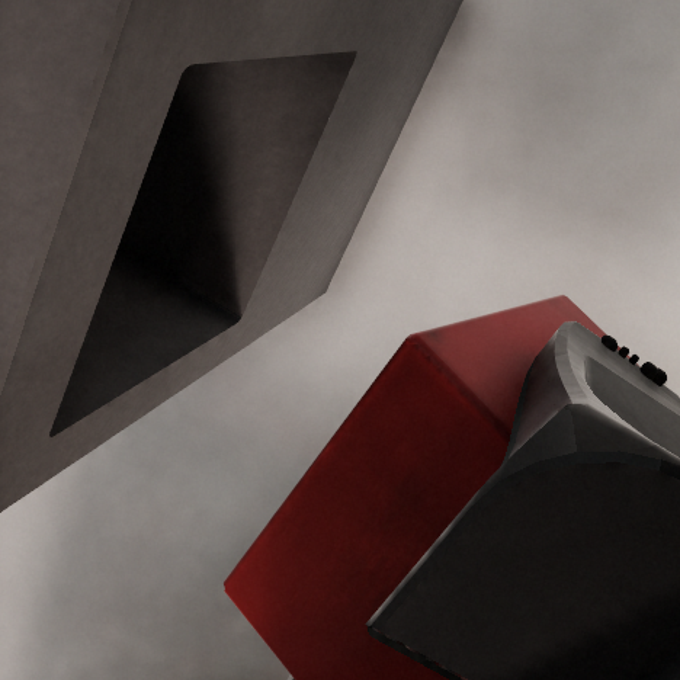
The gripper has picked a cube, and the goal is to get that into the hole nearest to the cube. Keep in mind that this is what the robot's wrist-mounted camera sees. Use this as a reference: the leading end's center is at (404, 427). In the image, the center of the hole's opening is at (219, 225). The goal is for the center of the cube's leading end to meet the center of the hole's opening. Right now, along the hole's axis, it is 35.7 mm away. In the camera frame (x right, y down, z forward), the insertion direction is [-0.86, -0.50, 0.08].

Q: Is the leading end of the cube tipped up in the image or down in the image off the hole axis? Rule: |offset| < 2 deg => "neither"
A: up

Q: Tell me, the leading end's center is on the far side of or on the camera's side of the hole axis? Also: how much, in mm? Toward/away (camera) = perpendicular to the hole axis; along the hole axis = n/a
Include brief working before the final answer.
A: Leading end at (404, 427), hole at (219, 225)
Gap along the axis ≈ 35.7 mm
Pushed straight in, it lands at (206, 308)
Its miss has a component of 33.8 px away from the camera
Scale that way ≈ 2.24 px/mm
Offset = 33.8 / 2.24 = 15.1 mm
Answer: 15.1 mm to the far side

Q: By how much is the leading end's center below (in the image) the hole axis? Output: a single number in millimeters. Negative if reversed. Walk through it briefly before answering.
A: Leading end at (404, 427), hole at (219, 225)
Gap along the axis ≈ 35.7 mm
Pushed straight in, it lands at (206, 308)
Its miss has a component of 78.4 px down in the image
Scale that way ≈ 6.81 px/mm
Offset = 78.4 / 6.81 = 11.5 mm
Answer: 11.5

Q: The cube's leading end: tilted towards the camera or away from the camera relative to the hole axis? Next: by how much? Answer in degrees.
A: 10 deg away
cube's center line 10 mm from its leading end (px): (449, 474)
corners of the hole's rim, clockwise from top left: (184, 64), (358, 50), (240, 321), (47, 440)
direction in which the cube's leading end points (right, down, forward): [-0.69, -0.68, 0.27]
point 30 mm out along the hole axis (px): (402, 333)
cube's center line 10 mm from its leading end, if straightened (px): (461, 461)
